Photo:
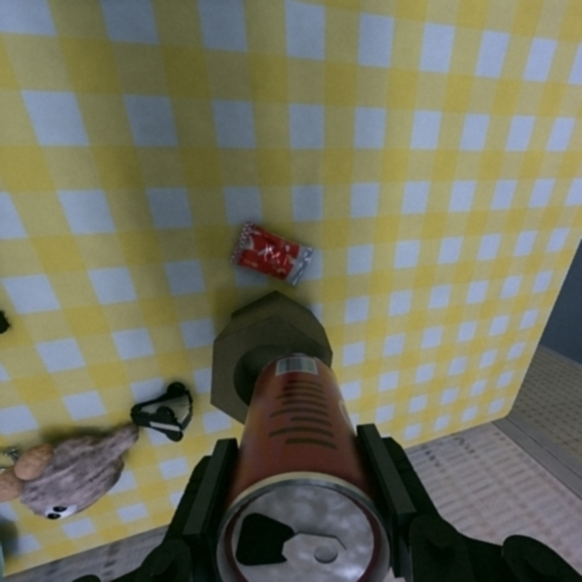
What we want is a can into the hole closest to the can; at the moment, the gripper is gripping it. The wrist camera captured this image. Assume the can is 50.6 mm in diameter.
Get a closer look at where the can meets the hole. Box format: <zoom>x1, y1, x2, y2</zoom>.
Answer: <zoom>100, 232, 450, 582</zoom>
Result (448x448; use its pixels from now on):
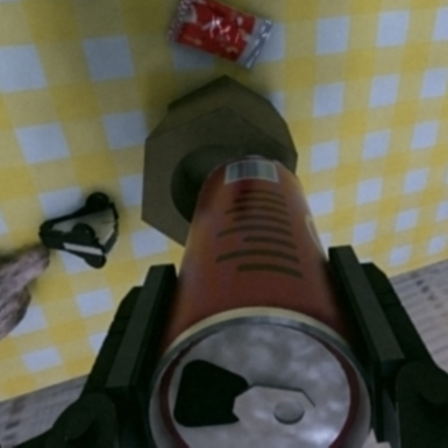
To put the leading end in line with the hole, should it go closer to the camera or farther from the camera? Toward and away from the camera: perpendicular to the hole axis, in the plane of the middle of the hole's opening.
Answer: farther
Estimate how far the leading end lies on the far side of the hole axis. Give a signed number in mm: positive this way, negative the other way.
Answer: -8.6
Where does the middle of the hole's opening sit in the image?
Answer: [217, 189]
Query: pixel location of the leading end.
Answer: [251, 203]
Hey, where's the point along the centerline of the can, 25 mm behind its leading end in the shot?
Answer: [253, 238]
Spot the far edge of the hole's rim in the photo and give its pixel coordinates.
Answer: [214, 231]
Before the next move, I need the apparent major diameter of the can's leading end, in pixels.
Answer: 106
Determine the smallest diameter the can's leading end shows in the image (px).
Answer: 97
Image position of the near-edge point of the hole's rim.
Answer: [221, 144]
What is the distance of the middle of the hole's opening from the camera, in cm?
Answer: 19.5 cm
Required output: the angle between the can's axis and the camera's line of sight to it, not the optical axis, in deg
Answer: 31
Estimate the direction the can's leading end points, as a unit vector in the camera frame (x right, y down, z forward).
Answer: [0.00, -0.17, 0.99]
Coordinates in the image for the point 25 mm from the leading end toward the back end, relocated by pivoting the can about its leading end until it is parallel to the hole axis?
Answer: [252, 238]
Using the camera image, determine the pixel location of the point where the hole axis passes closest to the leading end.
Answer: [212, 216]
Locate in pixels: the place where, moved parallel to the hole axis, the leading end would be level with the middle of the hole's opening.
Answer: [251, 177]
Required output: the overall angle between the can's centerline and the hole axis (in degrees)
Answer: 1
